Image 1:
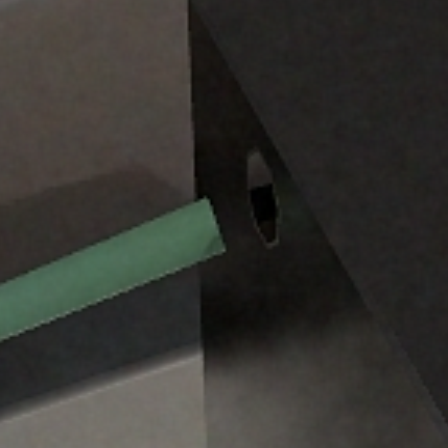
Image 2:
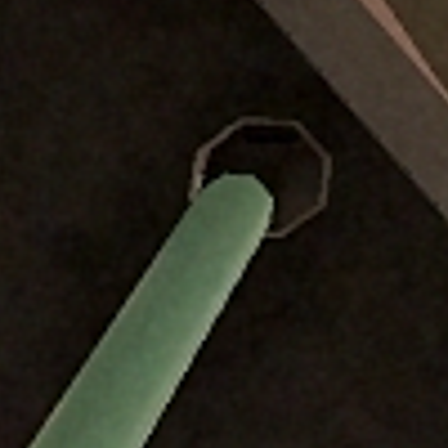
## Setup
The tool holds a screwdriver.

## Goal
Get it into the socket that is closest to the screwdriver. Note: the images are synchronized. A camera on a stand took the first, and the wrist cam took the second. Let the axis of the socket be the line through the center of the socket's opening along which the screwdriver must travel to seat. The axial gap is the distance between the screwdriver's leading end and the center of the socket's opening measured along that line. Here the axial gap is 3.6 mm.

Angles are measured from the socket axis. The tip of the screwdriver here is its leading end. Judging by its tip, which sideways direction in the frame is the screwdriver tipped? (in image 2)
Right
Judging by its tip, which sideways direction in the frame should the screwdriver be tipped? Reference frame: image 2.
Left
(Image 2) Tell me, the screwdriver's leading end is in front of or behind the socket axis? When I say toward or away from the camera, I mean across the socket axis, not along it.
Behind
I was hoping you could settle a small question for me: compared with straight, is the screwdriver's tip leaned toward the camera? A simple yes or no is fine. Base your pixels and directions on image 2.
Yes
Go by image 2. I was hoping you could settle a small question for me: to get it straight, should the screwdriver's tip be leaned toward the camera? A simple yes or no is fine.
No
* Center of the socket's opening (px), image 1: [262, 199]
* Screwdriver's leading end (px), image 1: [218, 224]
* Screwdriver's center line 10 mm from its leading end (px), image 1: [104, 270]
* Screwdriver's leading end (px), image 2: [234, 207]
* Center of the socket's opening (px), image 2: [260, 180]
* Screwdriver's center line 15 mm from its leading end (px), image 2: [173, 307]
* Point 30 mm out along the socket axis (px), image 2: [228, 335]
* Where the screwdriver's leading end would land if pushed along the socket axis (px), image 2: [237, 192]
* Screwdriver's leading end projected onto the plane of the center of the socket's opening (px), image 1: [261, 213]
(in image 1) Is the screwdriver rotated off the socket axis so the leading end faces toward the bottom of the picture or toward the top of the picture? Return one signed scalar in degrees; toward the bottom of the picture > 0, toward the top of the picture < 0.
-8
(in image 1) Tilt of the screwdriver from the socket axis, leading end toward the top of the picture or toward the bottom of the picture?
Up
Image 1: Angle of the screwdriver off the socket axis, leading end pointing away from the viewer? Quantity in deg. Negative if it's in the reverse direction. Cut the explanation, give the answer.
-9
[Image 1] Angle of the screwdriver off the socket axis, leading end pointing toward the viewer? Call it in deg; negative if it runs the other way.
9
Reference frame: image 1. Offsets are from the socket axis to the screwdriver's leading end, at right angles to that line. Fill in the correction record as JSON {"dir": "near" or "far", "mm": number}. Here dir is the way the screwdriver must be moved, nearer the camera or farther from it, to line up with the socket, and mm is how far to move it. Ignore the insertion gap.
{"dir": "near", "mm": 1.3}
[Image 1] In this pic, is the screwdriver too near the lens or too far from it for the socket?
Too far
